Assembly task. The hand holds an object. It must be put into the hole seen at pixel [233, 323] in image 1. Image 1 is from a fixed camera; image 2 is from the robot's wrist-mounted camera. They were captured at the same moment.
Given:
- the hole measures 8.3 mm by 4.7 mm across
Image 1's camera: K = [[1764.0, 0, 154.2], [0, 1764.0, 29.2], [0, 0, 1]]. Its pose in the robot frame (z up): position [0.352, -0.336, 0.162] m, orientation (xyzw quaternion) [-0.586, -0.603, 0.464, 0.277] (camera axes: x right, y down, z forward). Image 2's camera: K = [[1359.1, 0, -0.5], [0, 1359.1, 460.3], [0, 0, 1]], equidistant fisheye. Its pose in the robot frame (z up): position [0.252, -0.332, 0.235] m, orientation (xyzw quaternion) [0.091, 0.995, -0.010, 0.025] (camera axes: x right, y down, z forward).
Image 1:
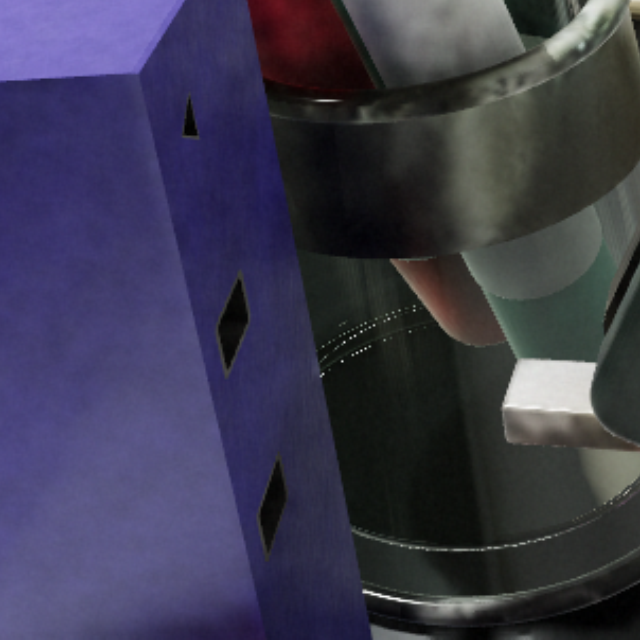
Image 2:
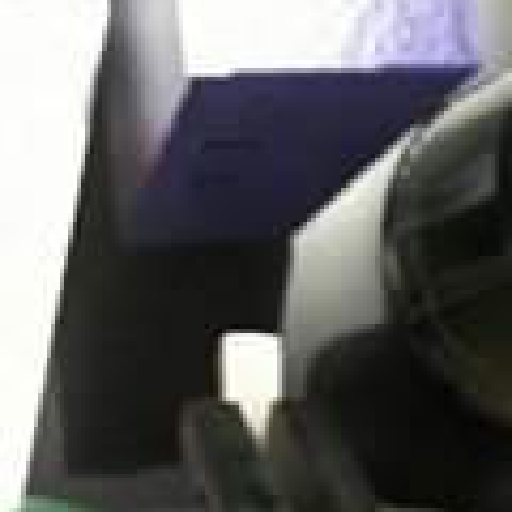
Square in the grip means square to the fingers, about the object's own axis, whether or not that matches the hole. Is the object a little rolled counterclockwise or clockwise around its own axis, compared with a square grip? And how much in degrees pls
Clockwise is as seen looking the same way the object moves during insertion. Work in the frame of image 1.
0°
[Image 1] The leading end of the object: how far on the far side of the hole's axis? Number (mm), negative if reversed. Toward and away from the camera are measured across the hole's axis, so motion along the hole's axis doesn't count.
6.5
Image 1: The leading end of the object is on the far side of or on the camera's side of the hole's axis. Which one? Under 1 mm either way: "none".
Far side
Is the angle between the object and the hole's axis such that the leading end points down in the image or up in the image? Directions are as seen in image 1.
Up
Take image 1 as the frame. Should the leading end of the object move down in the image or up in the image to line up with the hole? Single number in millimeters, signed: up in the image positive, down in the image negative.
6.8
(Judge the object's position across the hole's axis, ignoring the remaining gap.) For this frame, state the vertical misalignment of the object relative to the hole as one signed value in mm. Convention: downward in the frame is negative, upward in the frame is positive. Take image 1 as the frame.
-6.8 mm
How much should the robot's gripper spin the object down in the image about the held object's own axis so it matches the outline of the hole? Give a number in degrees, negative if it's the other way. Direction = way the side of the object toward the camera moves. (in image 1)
0
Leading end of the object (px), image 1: (510, 399)
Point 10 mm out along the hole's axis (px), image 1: (343, 321)
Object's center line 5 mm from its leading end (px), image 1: (568, 403)
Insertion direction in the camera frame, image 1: [-0.94, 0.07, 0.33]
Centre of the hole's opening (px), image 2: (233, 144)
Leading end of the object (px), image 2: (249, 337)
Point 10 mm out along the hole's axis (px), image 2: (241, 222)
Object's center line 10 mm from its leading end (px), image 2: (249, 415)
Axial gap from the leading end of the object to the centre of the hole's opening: 23.2 mm
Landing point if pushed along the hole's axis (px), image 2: (233, 160)
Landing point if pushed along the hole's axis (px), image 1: (255, 399)
